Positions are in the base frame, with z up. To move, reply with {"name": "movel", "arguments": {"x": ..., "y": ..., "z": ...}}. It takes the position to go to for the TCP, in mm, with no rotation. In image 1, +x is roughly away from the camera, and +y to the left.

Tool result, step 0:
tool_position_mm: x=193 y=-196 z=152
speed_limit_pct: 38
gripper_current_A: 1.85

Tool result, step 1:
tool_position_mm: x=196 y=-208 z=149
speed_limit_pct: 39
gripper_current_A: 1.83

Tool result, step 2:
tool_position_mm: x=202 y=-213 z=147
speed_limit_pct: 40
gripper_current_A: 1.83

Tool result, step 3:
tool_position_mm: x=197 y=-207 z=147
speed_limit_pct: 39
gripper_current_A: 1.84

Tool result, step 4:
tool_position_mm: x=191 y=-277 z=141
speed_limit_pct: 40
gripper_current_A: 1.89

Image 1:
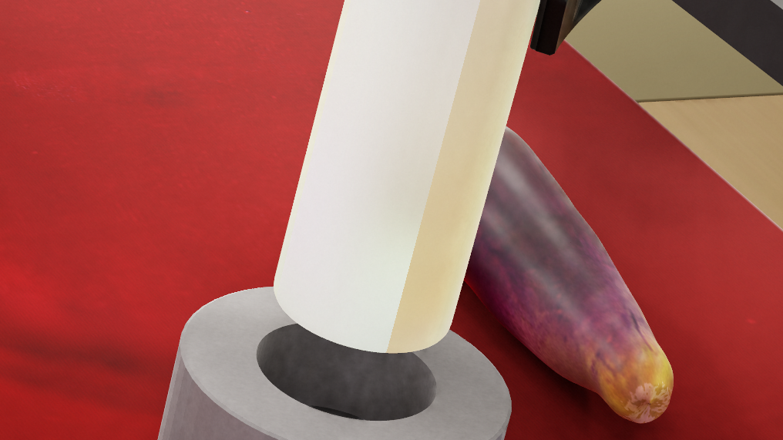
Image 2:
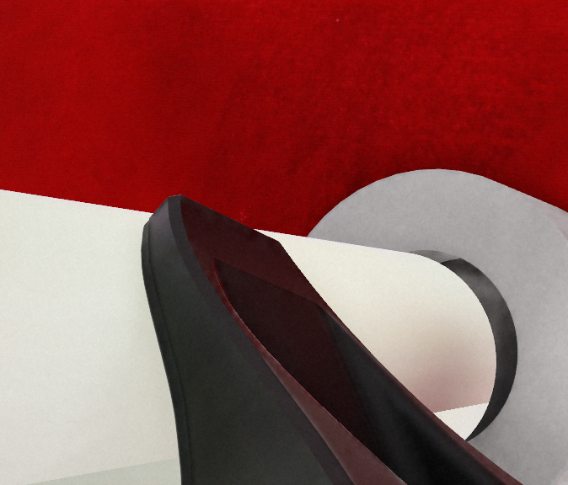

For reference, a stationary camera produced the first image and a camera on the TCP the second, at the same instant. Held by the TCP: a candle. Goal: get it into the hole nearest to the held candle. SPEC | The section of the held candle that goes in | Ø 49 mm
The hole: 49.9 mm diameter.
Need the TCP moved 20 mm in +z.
{"name": "movel", "arguments": {"x": 191, "y": -277, "z": 161}}
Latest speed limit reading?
40%
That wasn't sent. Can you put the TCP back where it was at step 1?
{"name": "movel", "arguments": {"x": 196, "y": -208, "z": 149}}
